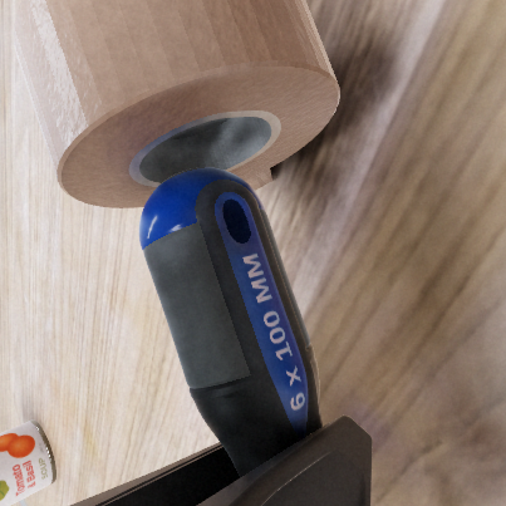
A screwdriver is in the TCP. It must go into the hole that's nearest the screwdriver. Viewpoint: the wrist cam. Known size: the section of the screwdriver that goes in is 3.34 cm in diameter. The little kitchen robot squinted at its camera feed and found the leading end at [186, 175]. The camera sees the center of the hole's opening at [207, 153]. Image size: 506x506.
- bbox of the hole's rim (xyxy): [139, 116, 271, 183]
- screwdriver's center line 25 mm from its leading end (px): [216, 264]
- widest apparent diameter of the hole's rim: 138 px
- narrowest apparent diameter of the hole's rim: 52 px
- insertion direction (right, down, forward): [-0.34, -0.94, 0.08]
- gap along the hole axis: 2 mm
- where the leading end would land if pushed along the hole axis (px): [184, 170]
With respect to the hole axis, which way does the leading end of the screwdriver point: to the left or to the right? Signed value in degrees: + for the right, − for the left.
1
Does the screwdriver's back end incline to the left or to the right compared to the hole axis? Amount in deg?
left, 1 degree
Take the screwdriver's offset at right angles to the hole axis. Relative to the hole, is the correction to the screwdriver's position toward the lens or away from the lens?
Toward the lens
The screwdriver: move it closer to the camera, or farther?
Closer
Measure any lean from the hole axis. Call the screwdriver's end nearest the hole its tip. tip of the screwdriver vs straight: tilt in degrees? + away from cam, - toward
-2°
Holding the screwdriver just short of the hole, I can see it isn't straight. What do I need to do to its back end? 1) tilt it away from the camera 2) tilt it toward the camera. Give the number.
2
